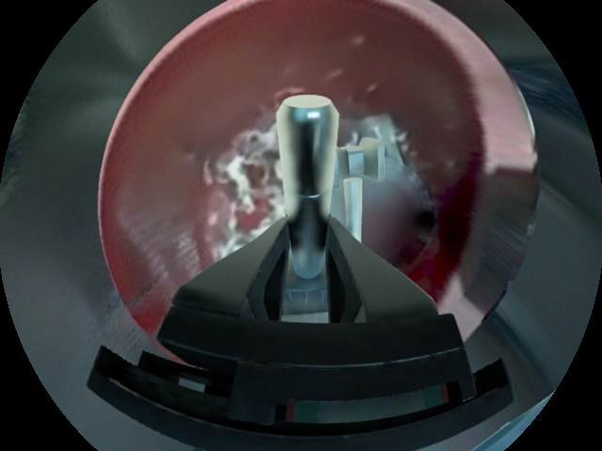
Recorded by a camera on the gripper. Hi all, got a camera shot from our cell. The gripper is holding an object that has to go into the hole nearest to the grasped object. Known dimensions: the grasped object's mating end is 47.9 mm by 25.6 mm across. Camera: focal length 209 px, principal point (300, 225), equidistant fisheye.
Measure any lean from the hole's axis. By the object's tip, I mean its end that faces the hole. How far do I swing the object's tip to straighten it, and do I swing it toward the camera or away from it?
3°, away from the camera
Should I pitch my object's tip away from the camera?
Yes.
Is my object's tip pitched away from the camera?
No.
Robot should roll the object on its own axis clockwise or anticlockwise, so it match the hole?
anticlockwise
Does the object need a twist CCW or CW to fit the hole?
It needs a 9° twist CCW.
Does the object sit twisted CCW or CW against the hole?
It sits twisted 9° CW.
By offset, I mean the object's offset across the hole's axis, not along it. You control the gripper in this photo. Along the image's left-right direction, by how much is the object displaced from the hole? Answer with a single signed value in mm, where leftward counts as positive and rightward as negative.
+4 mm
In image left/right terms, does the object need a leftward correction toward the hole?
No
